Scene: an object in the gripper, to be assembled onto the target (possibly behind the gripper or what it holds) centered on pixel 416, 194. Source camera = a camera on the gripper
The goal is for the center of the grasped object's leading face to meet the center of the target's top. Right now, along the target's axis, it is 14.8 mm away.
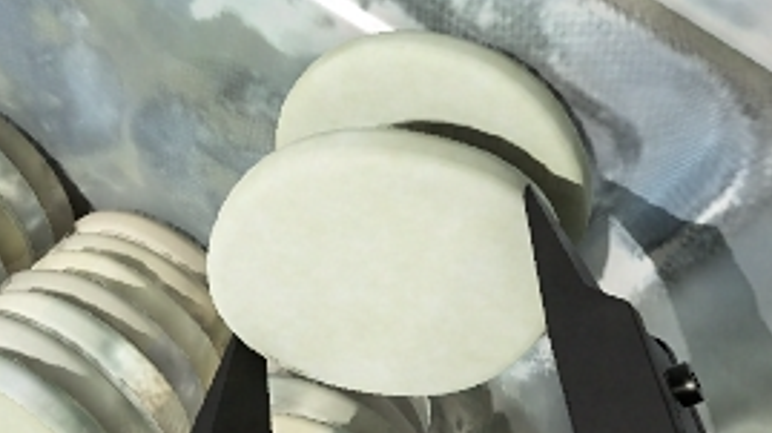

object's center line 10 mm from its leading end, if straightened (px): [370, 294]
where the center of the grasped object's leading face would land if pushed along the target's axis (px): [406, 221]
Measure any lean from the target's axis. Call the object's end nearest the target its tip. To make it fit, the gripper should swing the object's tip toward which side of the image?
Right
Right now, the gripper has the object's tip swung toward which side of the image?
Left
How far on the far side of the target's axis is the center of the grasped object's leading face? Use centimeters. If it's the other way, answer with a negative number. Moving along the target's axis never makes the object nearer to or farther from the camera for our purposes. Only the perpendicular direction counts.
0.88
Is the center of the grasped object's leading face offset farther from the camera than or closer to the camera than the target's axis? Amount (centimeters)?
0.88 cm farther
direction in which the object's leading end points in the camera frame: [0.06, -0.55, 0.83]
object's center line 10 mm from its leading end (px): [383, 297]
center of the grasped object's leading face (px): [386, 262]
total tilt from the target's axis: 16°
